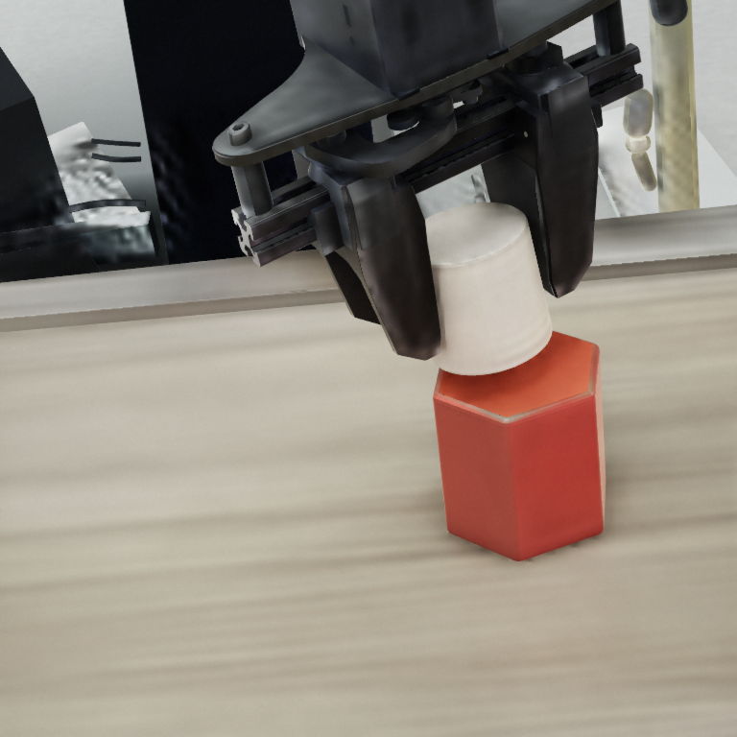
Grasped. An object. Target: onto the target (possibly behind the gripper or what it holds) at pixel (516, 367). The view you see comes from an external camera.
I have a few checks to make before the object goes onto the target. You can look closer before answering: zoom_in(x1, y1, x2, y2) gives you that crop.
zoom_in(280, 90, 670, 480)
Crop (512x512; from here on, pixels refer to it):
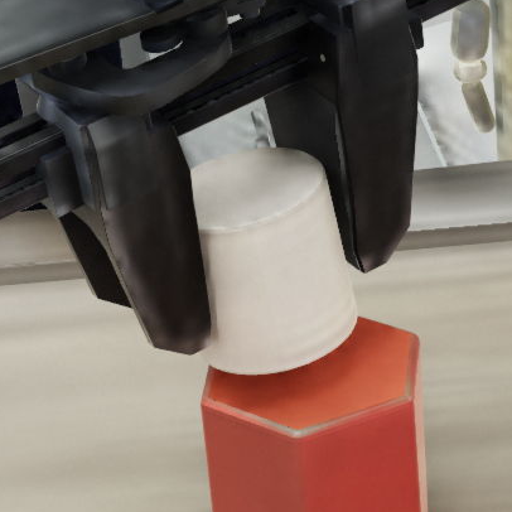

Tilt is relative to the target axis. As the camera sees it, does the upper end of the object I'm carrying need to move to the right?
Yes

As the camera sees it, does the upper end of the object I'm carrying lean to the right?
No

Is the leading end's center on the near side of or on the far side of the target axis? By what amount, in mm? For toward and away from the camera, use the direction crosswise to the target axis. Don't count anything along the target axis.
3.1 mm to the far side

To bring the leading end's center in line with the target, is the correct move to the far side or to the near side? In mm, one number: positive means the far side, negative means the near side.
-3.1

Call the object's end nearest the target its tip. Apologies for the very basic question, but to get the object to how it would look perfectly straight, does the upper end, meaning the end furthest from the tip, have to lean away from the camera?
No

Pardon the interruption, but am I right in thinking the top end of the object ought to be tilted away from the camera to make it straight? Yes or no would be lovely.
No

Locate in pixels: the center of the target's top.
(311, 365)

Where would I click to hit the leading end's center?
(277, 332)

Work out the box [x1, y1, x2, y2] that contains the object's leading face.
[198, 289, 358, 377]

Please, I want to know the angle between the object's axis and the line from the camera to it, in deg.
60

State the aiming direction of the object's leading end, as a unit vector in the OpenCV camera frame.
[0.24, 0.84, 0.49]

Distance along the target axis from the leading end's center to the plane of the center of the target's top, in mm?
5.4 mm

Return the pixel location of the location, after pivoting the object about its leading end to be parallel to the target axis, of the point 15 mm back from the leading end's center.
(271, 258)

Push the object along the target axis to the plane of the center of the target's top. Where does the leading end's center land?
(280, 358)
